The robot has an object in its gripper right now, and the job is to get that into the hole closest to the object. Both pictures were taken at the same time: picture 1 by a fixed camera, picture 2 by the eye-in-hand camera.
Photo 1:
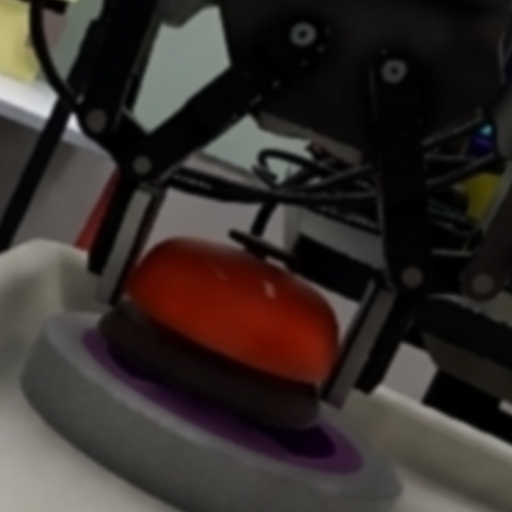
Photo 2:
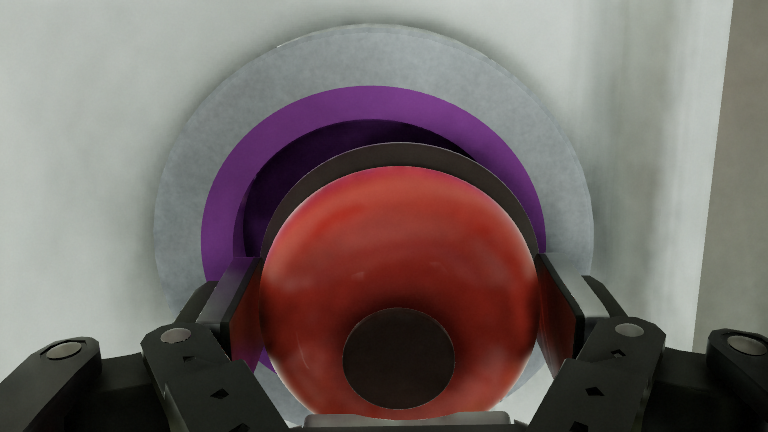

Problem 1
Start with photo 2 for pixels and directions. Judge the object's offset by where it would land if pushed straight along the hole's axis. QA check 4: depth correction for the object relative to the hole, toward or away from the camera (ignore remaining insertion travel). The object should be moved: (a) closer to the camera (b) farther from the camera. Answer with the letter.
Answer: a

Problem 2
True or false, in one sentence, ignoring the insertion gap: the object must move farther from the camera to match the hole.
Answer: False, it must not move farther from the camera.

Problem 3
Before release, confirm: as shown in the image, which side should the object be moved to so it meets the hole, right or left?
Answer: Left

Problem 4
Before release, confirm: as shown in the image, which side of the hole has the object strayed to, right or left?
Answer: Right
